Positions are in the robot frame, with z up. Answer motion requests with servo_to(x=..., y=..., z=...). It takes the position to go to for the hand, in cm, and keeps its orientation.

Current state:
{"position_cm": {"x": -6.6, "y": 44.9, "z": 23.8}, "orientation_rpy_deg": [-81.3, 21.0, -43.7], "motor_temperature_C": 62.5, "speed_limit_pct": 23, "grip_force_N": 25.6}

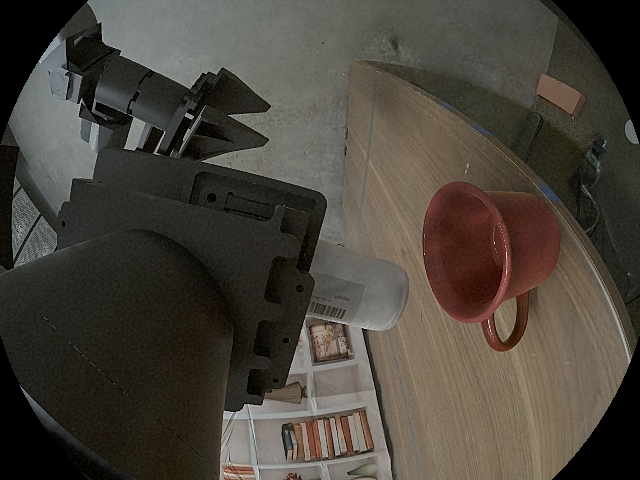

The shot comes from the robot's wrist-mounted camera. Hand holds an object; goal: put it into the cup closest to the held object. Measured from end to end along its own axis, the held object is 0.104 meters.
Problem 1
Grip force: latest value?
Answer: 25.6 N

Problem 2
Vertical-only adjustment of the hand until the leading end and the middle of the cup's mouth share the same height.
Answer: servo_to(x=-6.6, y=44.9, z=20.2)

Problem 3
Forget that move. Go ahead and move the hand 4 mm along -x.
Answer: servo_to(x=-7.0, y=44.9, z=23.8)
